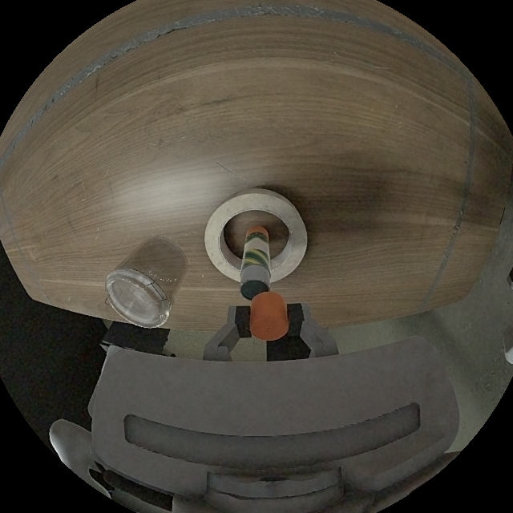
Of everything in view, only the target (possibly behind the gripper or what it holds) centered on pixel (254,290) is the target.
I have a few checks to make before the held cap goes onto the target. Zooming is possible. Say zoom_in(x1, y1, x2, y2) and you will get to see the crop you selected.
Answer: zoom_in(210, 250, 310, 350)
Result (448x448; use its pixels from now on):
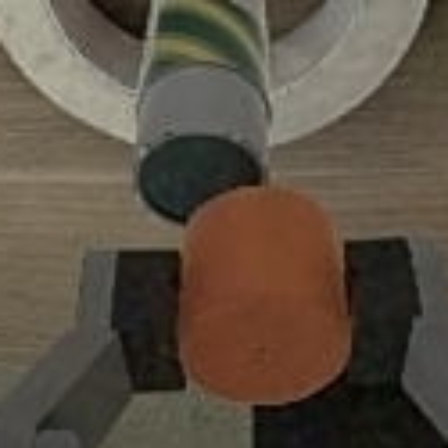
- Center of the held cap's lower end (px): (259, 247)
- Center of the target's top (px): (200, 182)
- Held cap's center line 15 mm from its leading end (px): (261, 310)
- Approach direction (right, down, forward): [0.02, -0.53, 0.85]
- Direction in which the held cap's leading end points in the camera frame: [0.02, -0.45, 0.89]
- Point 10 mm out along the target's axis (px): (198, 222)
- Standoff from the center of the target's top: 11.2 mm
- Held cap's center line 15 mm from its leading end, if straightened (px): (260, 316)
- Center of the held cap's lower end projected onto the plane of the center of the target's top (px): (257, 202)
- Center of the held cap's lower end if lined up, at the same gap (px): (198, 227)
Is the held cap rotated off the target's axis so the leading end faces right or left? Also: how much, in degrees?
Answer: 0°
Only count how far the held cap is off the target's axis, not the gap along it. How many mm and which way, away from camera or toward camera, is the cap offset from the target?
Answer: 4.7 mm away from the camera.
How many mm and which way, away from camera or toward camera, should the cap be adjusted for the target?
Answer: 4.7 mm toward the camera.
